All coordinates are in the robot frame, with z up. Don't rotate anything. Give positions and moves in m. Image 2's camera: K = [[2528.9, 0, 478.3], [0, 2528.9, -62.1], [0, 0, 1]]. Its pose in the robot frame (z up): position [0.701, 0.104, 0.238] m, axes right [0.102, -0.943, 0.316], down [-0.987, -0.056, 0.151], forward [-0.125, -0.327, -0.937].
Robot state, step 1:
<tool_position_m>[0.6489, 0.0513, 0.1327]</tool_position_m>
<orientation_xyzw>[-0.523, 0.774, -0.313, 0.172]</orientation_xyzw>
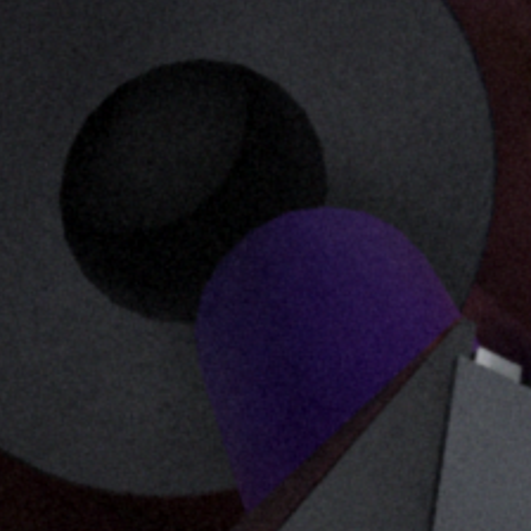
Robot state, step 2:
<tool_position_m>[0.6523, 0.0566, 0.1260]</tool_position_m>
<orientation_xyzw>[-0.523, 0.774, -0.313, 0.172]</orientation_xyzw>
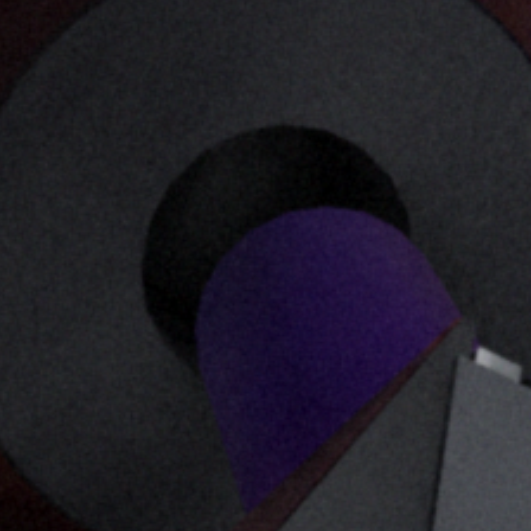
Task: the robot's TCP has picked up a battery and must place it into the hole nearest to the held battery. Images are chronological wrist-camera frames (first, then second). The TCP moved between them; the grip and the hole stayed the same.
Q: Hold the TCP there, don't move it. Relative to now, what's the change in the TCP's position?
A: [0.0000, 0.0000, 0.0000]
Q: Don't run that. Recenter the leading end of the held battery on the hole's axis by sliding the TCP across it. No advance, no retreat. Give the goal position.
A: [0.6551, 0.0582, 0.1260]
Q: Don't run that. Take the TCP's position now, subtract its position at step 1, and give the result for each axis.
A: [0.0034, 0.0053, -0.0067]
